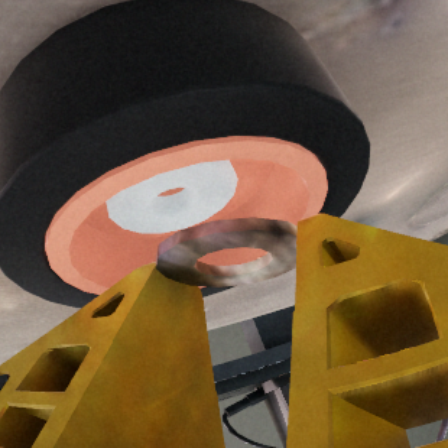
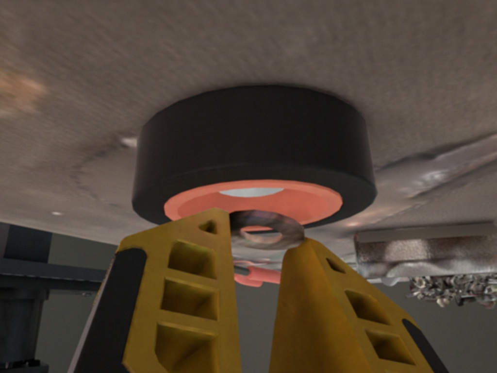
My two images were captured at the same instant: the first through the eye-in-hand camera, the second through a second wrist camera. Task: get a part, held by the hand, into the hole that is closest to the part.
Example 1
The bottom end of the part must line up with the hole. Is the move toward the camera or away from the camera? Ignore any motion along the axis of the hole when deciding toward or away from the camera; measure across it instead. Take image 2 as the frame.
toward

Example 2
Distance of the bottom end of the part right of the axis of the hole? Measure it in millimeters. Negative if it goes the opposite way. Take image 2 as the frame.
+3.0

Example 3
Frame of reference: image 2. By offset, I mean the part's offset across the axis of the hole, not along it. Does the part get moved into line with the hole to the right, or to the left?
left

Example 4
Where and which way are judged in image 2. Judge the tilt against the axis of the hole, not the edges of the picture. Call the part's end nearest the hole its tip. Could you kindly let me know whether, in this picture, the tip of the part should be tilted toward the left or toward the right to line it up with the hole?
The tip should be tilted toward the left.

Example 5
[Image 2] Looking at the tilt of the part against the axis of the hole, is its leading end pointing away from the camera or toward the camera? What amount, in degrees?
away, 11°

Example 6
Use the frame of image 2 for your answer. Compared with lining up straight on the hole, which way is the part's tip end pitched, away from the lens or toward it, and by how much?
Away from the lens, 11°
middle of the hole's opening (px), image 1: (193, 240)
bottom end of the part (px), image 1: (232, 252)
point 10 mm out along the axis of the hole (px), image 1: (211, 292)
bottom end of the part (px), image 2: (261, 228)
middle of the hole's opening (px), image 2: (251, 212)
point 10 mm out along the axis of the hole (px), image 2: (252, 245)
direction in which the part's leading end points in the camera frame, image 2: [0.13, -0.86, 0.49]
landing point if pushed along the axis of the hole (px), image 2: (261, 215)
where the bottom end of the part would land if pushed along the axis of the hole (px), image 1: (224, 231)

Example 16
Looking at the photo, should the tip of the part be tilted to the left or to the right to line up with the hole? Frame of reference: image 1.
To the left.
